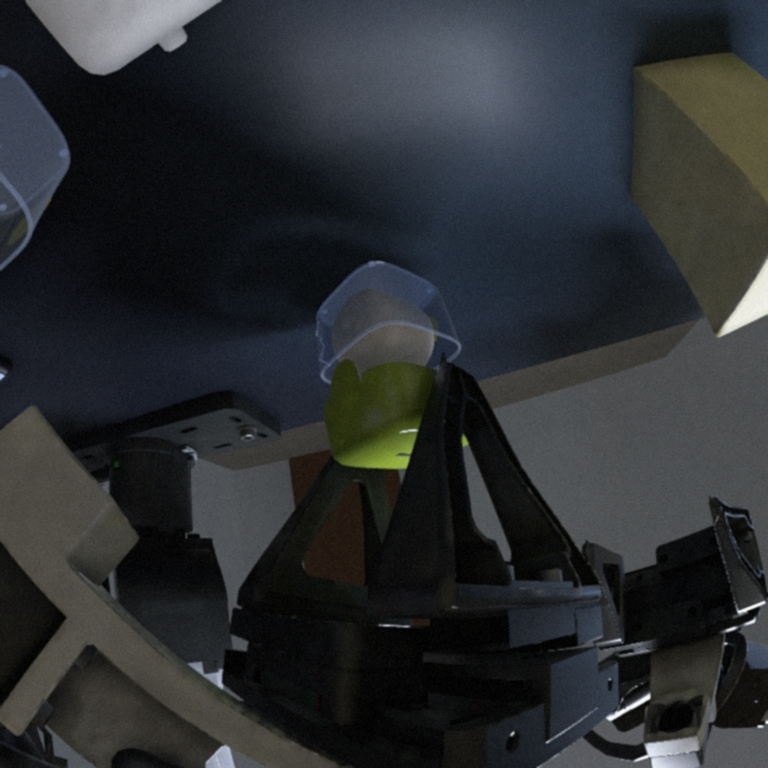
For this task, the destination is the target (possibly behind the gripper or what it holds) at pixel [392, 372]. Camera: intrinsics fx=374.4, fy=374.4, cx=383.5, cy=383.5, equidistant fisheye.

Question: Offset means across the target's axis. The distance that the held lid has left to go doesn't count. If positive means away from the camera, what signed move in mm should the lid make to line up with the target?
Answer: +4 mm
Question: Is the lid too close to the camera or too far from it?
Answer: Too close
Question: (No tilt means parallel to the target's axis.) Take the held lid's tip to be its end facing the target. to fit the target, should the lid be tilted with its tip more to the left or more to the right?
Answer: left
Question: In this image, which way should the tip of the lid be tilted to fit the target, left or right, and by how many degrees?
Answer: Left, 2 degrees
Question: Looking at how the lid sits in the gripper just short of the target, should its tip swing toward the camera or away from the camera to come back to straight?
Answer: Its tip should swing 2° toward the camera.
